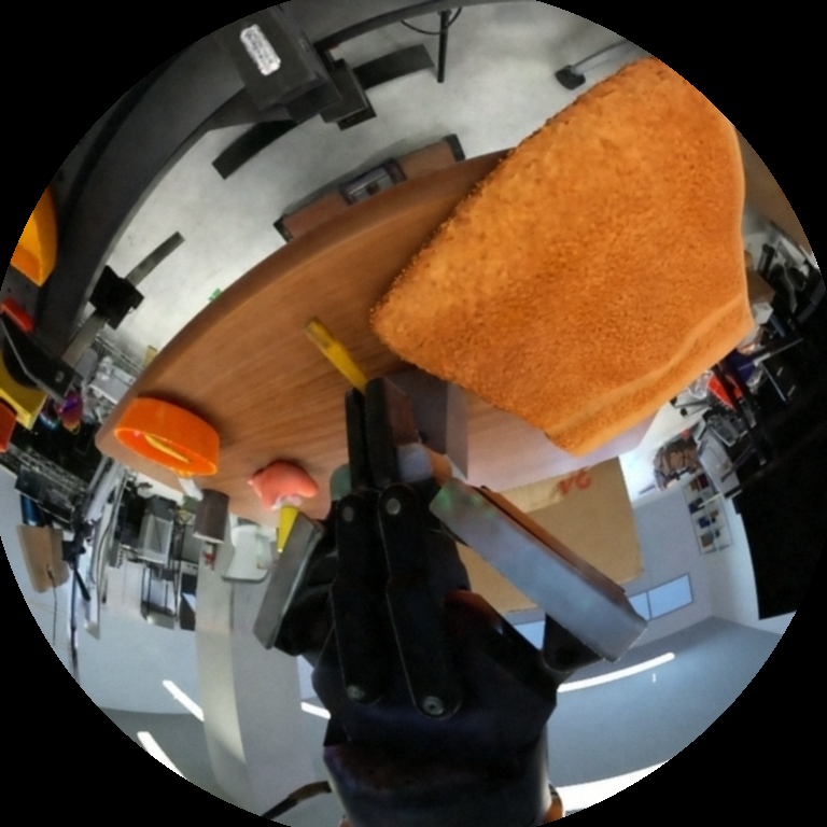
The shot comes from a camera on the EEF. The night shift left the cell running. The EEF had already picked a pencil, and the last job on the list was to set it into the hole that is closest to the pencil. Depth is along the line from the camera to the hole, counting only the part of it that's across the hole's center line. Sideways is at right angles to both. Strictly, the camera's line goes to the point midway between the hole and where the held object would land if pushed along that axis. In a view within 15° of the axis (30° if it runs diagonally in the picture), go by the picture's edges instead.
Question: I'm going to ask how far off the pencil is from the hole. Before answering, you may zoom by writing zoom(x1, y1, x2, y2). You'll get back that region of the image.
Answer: zoom(370, 390, 480, 500)
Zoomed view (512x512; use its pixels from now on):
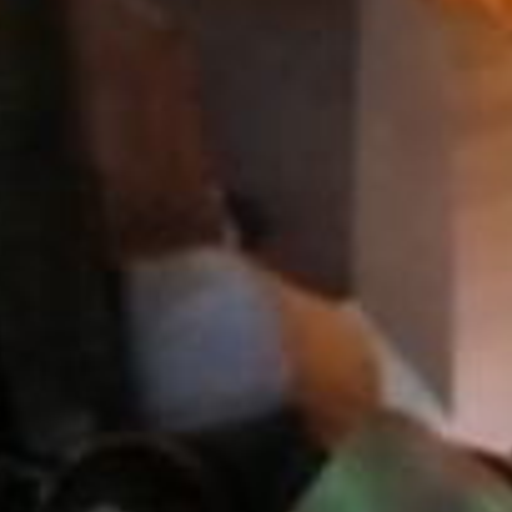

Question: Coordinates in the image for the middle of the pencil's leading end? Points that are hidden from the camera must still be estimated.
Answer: (231, 251)

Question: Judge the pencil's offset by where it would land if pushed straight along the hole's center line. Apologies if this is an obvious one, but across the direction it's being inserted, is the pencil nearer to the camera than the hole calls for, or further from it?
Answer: nearer

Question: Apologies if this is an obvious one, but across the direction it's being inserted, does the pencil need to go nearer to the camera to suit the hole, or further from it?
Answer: further

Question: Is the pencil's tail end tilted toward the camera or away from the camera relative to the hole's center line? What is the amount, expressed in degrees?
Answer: Unclear from this view: somewhere between 3.0° toward and 30.0° away. I'd look again from closer, or from another side.

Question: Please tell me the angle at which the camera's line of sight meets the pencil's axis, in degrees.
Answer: 43.7°

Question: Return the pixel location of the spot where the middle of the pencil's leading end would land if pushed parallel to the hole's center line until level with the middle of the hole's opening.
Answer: (237, 257)

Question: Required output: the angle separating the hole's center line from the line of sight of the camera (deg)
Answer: 34.7°

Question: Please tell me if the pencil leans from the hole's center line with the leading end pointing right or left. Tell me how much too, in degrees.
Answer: Can't tell exactly from this view: somewhere between 22.0° left and 11.0° right. I'd look again from closer, or from another side.

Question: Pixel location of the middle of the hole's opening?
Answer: (234, 225)

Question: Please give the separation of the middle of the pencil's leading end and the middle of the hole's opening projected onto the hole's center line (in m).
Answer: 0.0014 m
